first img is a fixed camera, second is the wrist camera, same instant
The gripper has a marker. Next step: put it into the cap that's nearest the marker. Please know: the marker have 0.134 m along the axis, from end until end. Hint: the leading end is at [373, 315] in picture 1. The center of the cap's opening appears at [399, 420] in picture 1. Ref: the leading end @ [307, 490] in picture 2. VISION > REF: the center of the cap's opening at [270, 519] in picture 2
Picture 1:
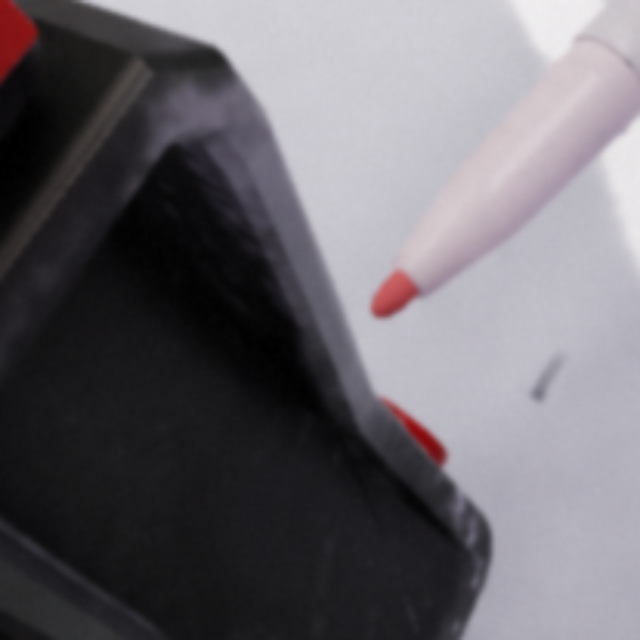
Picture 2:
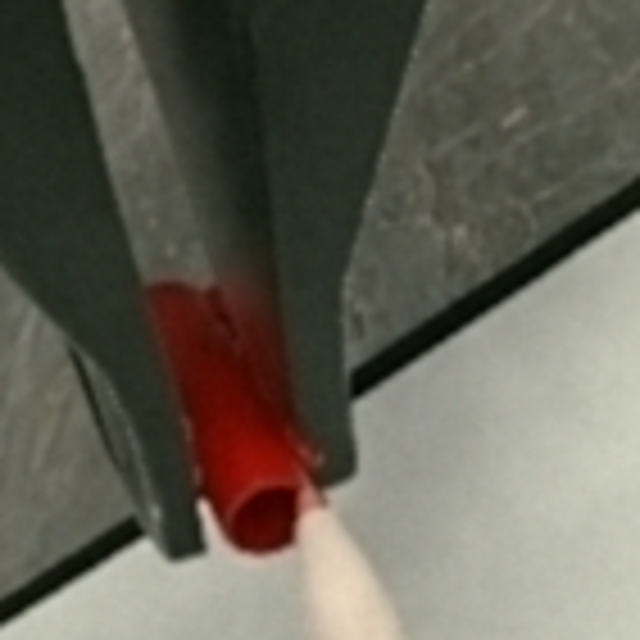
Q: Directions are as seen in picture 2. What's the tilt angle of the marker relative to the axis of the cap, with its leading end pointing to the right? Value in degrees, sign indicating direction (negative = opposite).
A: 8
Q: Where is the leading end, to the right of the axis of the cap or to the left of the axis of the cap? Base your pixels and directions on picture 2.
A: Right
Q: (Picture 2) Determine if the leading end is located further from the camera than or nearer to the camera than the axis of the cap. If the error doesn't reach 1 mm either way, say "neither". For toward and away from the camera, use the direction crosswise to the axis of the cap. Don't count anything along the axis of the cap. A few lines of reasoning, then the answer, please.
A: Picture 2: leading end at [307, 490], cap at [270, 519]
Picture 1: leading end at [373, 315], cap at [399, 420]
Let g be the gap along the axis, d the offset away from picture 2's camera, and s the offset to the right in picture 2
s ≈ 4.6 mm
In picture 2 it looks -0.9 mm out along the axis: 0.7 g + 0.71 d - 0.01 s = -0.9
In picture 1 it looks 5.9 mm out along the axis: 0.99 g - 0.14 d - 0.06 s = 5.9
Solving: g = 5.3 mm, d = -6.5 mm
Answer: Nearer
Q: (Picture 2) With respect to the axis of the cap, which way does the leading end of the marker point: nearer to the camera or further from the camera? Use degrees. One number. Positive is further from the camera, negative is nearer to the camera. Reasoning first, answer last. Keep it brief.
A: Leading end at [307, 490]
10 mm back along its center line: [333, 568]
If it were straight, that would be at [344, 556]
The difference has a component of 7.1 px further from the camera
At about 7.25 px/mm, that's 7.1 / 7.25 = 1.0 mm
Its tail end leans asin(1.0 / 10) = 6° that way, so its leading end points nearer to the camera
Answer: -6
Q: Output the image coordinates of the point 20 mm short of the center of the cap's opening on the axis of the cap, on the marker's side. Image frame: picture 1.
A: [519, 238]
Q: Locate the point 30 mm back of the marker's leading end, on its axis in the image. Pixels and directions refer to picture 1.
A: [591, 94]
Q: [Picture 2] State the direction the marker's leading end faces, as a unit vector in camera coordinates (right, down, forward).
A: [-0.31, -0.54, 0.78]
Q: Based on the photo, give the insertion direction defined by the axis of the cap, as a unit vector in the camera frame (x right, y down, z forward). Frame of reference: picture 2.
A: [-0.42, -0.41, 0.81]
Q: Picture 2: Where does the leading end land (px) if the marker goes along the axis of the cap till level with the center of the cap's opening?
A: [289, 457]
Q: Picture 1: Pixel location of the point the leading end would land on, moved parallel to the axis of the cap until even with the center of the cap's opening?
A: [339, 365]
